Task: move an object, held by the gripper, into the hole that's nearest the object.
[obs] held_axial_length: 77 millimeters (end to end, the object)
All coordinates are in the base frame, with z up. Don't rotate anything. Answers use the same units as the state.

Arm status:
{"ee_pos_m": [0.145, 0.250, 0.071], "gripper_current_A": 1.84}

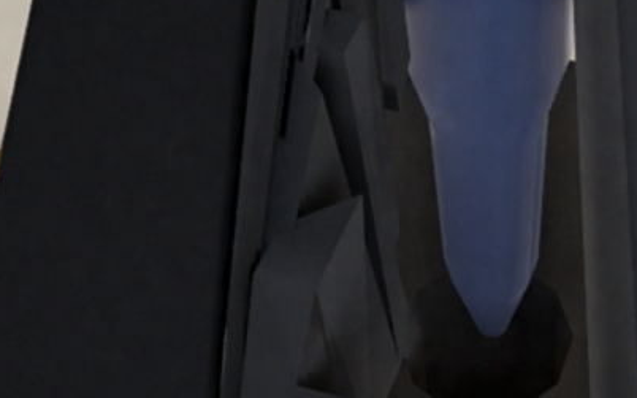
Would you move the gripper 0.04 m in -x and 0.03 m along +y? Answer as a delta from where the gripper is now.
[-0.040, 0.030, 0.000]
